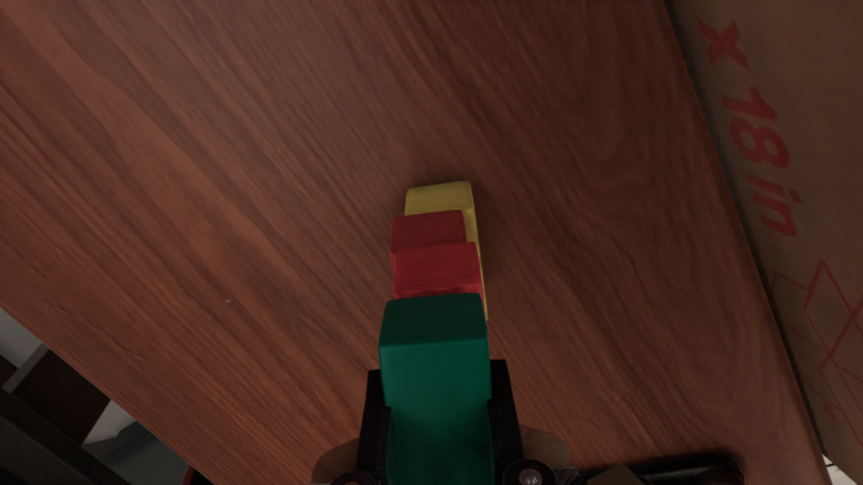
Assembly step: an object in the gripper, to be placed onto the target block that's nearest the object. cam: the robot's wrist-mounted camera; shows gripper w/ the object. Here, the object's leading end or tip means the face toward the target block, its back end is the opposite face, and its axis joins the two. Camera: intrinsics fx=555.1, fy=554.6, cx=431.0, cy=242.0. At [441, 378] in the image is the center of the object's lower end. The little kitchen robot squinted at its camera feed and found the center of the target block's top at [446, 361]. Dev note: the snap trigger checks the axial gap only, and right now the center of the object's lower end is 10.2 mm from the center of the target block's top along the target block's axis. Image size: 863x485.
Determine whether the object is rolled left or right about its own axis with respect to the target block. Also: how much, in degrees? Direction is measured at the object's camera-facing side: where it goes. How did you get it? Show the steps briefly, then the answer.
Across its leading end, its midline runs from [396, 381] to [485, 374]
Matched to the target block, that would run from [397, 382] to [485, 374]
So it's rolled about 1° right
So: right, 1°

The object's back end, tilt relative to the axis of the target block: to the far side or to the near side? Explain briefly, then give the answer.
If it were straight, the object would be seen about 44° from end-on
It's seen about 33° from end-on
Its back end leans 44 - 33 = 11° to the near side, so its leading end points to the far side
So: near side

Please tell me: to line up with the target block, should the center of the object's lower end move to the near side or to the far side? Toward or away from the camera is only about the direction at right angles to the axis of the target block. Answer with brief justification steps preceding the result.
Leading end at [441, 378], target block at [446, 361]
Gap along the axis ≈ 10.2 mm
Pushed straight on, it lands at [440, 356]
Its miss has a component of 4.6 px to the near side
Scale that way ≈ 2.25 px/mm
Offset = 4.6 / 2.25 = 2.0 mm
So: far side

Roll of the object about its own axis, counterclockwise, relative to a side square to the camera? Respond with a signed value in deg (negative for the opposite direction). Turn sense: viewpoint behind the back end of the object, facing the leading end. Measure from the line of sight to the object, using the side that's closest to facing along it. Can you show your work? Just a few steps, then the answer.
Across its leading end, its midline runs from [396, 381] to [485, 374]
Square to the camera, that would run from [396, 379] to [485, 377]
So it's rolled about 3° counterclockwise
So: 3
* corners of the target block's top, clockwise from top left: [389, 294], [484, 285], [494, 419], [414, 426]
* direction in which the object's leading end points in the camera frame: [0.00, -0.34, 0.94]
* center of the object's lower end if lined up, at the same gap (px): [447, 382]
